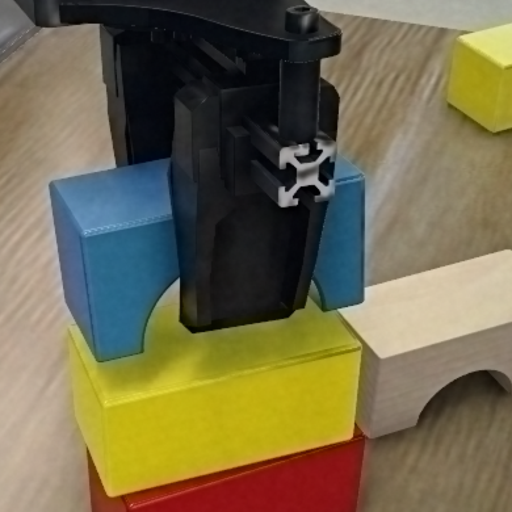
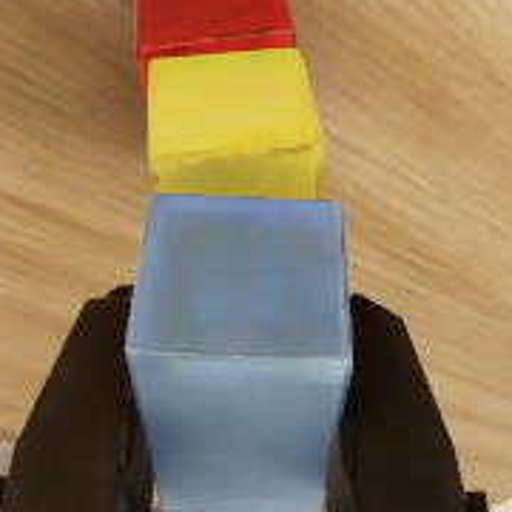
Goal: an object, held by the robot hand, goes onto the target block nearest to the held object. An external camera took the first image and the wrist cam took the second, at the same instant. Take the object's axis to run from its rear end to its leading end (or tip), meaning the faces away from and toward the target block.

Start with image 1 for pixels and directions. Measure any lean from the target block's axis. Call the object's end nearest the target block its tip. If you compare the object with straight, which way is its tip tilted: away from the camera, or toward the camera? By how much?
Toward the camera, 8.3 degrees
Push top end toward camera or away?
toward
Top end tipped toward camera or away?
away
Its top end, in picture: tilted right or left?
left
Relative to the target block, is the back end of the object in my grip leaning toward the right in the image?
No
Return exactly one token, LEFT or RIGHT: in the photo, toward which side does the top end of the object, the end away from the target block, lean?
LEFT
